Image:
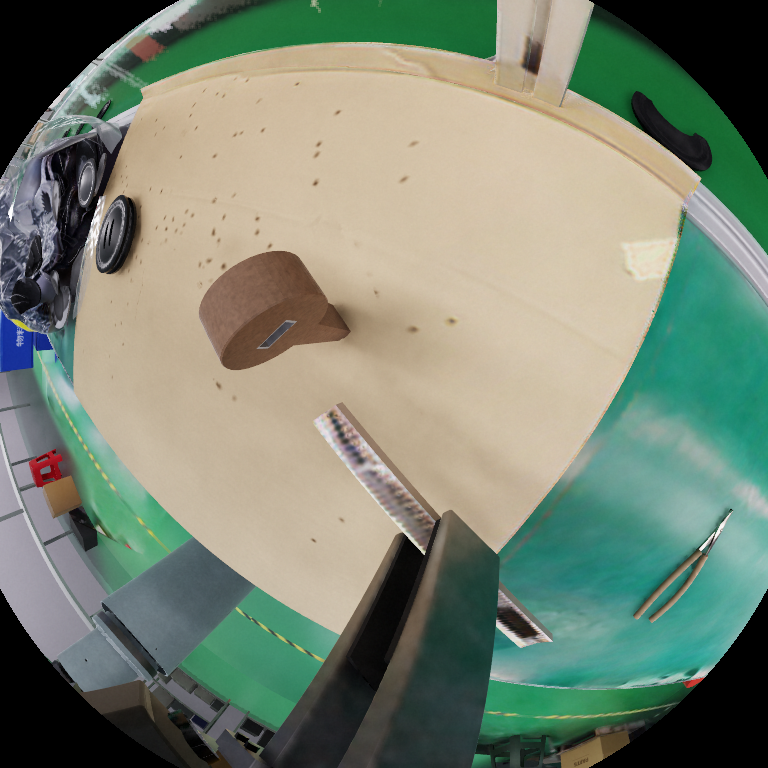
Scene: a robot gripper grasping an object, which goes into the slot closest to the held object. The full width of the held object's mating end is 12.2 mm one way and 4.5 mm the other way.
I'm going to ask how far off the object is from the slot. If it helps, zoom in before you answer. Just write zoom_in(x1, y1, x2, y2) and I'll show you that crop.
zoom_in(190, 260, 450, 520)
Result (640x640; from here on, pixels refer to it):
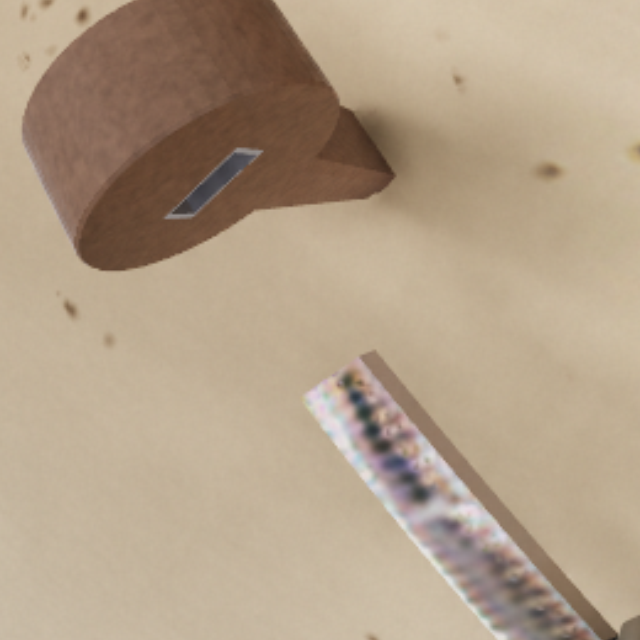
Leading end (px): (333, 369)
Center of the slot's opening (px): (213, 184)
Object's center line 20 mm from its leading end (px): (423, 483)
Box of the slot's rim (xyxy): [169, 152, 257, 214]
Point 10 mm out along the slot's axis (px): (248, 242)
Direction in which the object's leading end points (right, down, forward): [-0.63, -0.77, 0.09]
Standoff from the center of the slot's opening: 30 mm
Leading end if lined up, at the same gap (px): (329, 369)
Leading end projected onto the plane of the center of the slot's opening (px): (221, 192)
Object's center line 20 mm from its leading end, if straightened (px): (414, 489)
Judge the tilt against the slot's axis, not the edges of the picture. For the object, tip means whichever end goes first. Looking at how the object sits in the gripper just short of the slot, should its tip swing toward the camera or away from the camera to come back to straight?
Its tip should swing 4.2° toward the camera.
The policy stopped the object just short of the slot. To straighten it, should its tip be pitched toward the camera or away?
Its tip should be pitched toward the camera.
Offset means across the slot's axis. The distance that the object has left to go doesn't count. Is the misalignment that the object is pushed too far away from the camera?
Yes
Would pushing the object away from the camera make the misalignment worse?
Yes
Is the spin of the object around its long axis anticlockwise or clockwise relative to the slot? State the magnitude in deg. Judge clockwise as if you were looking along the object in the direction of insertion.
Anticlockwise, 5.7 degrees
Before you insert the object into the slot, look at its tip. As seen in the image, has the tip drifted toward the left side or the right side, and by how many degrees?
The left side, 4.1 degrees
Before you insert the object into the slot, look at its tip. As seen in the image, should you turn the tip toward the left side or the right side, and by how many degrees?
The right side, 4.1 degrees
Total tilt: 5.9 degrees
